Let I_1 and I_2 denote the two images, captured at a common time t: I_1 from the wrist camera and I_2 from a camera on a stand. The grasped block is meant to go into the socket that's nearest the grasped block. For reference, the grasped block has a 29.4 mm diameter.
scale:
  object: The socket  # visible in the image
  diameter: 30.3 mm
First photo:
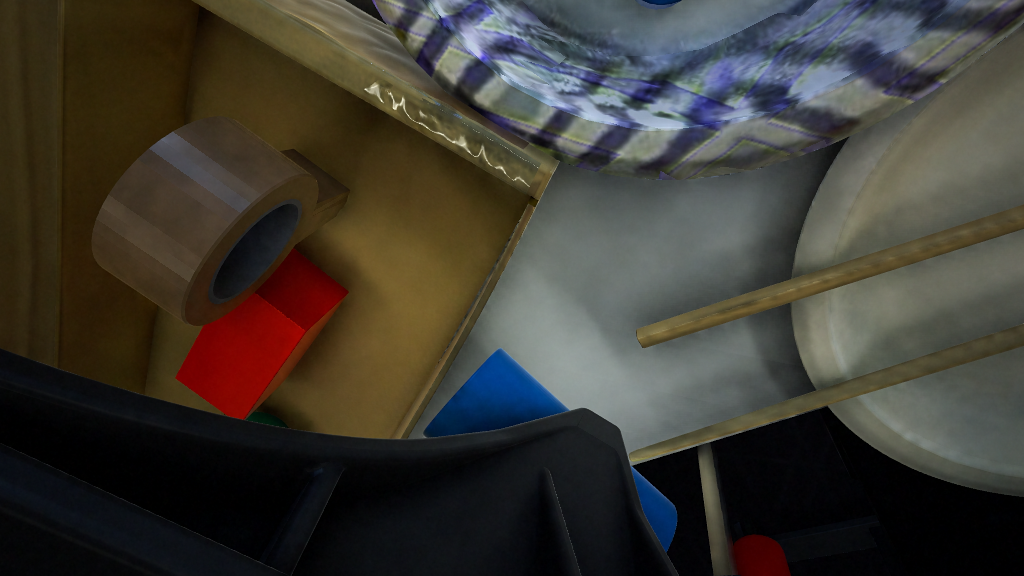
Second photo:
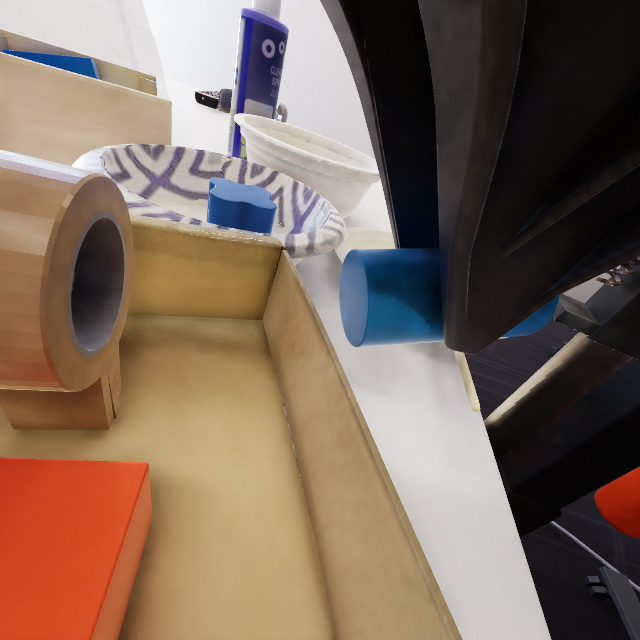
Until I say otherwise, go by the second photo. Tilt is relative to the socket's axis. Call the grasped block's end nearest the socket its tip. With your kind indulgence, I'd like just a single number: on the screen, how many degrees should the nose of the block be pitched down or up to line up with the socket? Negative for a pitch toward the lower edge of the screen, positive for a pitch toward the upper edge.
+11°

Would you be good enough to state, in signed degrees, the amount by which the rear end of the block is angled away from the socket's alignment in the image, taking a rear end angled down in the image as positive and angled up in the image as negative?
-11°

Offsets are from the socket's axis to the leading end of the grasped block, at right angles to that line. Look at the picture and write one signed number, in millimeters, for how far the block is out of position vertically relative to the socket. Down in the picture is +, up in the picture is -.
-6.1 mm

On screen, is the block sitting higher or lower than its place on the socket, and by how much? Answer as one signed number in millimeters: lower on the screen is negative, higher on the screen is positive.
+6.1 mm

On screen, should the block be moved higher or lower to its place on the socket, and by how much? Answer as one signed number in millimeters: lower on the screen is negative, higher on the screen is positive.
-6.1 mm

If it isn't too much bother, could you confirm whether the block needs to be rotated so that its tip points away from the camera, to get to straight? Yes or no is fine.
No

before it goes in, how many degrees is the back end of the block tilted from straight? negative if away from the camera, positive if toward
+7°

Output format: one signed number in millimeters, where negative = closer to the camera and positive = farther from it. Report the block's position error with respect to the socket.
1.7
